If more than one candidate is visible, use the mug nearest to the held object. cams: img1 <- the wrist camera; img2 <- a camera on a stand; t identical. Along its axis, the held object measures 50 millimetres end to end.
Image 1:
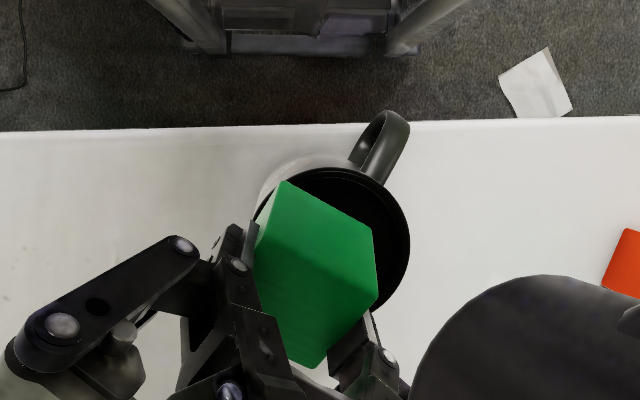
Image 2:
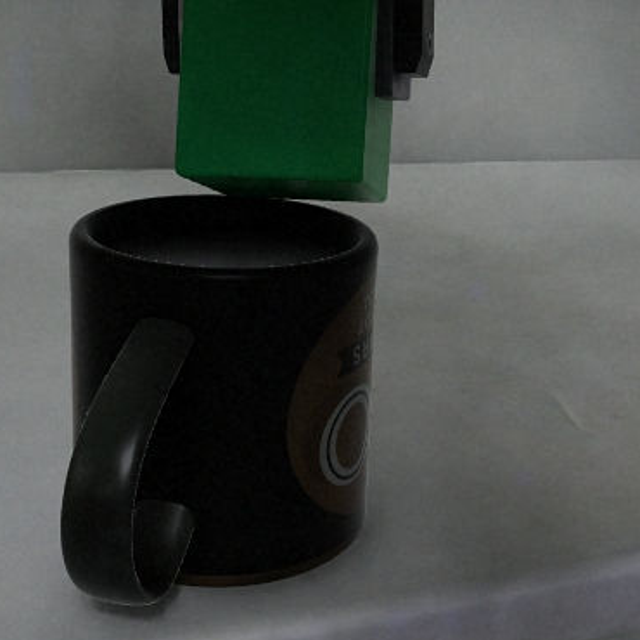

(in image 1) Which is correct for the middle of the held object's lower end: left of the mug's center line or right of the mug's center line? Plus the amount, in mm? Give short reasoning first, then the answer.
Leading end at x=302, y=240, mug at x=330, y=250
Gap along the axis ≈ 12.3 mm
Pushed straight in, it lands at x=301, y=234
Its miss has a component of 24.5 px left
Scale that way ≈ 1.92 px/mm
Offset = 24.5 / 1.92 = 12.8 mm
Final answer: 12.8 mm left
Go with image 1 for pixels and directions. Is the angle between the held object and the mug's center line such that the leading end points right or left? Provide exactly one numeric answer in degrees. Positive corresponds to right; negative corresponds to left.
10
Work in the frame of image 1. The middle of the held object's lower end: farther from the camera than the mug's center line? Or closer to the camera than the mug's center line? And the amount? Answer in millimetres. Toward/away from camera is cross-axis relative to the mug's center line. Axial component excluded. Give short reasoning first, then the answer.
Image 1: leading end at x=302, y=240, mug at x=330, y=250
Image 2: leading end at x=287, y=190, mug at x=226, y=227
Let g be the gap along the axis, d the offset away from image 1's camera, and s the offset to the right in image 1
s ≈ -12.8 mm
In image 1 it looks -8.7 mm out along the axis: 0.31 g + 0.95 d + 0.09 s = -8.7
In image 2 it looks 10.5 mm out along the axis: 0.97 g + 0.23 d - 0.11 s = 10.5
Solving: g = 12.2 mm, d = -11.9 mm
Final answer: 11.9 mm closer
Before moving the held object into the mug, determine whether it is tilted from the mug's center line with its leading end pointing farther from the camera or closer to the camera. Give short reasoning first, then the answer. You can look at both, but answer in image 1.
Leading end at x=302, y=240
50 mm back along its center line: x=290, y=312
If it were straight, that would be at x=306, y=277
The difference has a component of 33.3 px farther from the camera
At about 2.47 px/mm, that's 33.3 / 2.47 = 13.5 mm
Its back end leans asin(13.5 / 50) = 16° that way, so its leading end points closer to the camera
Final answer: Closer
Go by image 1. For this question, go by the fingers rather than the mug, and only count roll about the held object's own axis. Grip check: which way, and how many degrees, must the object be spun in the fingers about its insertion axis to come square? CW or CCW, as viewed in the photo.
CW 6°
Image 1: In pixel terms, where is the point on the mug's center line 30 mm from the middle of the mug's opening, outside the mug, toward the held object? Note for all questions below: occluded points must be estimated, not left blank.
x=336, y=270
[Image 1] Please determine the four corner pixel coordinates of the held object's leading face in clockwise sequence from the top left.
x=281, y=177, x=372, y=227, x=319, y=295, x=235, y=252
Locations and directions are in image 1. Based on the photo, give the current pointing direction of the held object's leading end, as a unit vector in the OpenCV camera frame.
[0.05, -0.47, 0.88]
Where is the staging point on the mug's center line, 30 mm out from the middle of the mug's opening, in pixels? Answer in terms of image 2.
x=227, y=120
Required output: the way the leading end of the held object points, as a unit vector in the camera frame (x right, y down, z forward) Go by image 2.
[-0.06, 1.00, 0.04]
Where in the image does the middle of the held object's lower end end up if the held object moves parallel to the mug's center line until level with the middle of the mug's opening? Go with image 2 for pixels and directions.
x=285, y=233
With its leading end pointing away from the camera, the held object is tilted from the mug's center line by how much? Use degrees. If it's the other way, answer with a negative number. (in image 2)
-19
